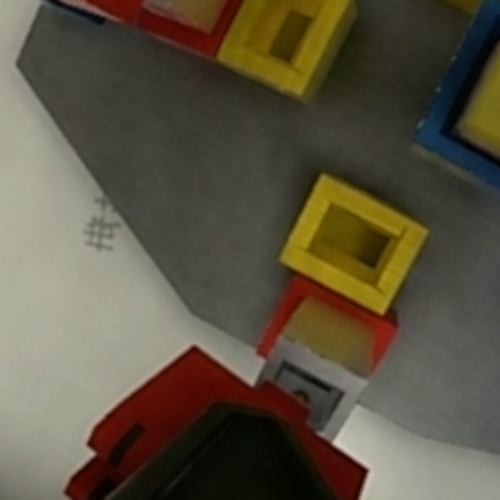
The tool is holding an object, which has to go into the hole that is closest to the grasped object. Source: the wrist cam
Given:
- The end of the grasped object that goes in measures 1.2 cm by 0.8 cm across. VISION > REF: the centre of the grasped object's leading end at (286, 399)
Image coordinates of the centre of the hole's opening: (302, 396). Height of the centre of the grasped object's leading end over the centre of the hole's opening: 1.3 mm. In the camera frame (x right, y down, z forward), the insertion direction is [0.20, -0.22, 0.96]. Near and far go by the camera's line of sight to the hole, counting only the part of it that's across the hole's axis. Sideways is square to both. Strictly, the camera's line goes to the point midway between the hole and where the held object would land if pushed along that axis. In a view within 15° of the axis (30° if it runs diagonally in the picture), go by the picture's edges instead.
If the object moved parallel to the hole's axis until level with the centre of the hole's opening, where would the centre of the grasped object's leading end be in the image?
(287, 397)
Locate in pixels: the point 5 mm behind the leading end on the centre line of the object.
(279, 409)
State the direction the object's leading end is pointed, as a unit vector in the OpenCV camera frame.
[0.31, -0.28, 0.91]
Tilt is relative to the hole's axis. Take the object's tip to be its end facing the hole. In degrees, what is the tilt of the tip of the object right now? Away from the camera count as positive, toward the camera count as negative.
-7°
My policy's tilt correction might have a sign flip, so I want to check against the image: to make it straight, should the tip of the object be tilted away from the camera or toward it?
The tip should be tilted away from the camera.
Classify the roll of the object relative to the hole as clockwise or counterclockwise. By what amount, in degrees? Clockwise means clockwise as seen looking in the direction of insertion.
clockwise, 6°
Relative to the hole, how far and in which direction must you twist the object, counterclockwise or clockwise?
Twist it 6° counterclockwise.
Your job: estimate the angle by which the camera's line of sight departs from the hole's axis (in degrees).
23°
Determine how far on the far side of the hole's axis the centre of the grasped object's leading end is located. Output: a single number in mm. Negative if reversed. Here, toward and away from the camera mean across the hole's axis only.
1.6
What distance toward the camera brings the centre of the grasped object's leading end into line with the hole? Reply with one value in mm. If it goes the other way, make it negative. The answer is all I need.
1.6
